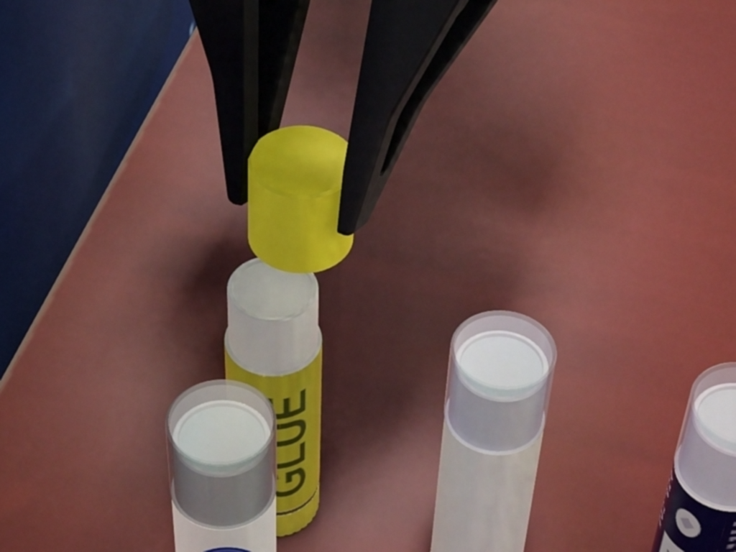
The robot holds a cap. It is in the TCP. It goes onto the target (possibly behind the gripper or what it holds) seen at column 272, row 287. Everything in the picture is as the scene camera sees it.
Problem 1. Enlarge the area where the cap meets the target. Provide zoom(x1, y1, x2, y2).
zoom(210, 130, 430, 350)
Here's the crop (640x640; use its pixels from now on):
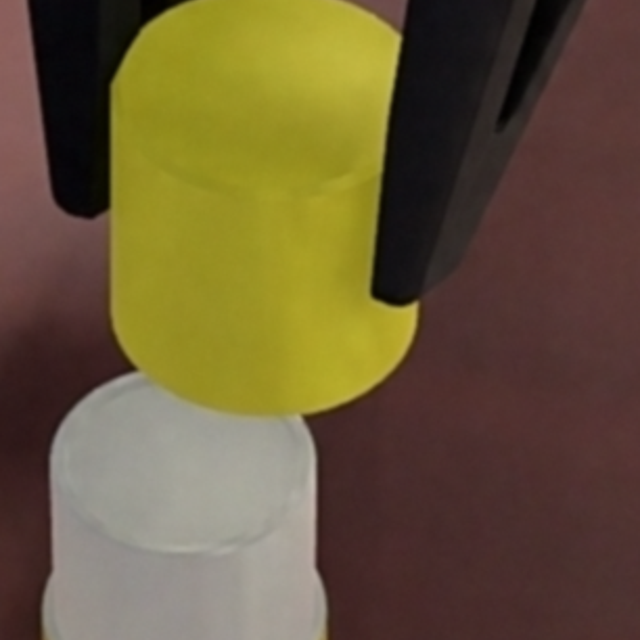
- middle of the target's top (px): (183, 457)
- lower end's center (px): (264, 310)
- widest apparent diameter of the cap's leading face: 305 px
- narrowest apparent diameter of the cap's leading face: 211 px
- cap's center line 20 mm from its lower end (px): (269, 130)
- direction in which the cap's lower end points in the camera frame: [-0.05, 0.70, 0.71]
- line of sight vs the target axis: 43°
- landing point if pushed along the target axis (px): (262, 456)
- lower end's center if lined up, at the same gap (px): (182, 311)
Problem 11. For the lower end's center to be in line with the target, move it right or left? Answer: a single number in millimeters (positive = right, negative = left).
-6.7
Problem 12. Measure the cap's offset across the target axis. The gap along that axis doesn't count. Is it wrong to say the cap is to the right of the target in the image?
No
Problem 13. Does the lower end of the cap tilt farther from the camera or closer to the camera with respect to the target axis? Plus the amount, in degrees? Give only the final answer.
closer, 1°
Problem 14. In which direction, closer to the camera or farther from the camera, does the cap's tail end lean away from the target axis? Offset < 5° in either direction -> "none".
none
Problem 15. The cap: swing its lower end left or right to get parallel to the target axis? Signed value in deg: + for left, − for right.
-1
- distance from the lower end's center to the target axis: 6.7 mm
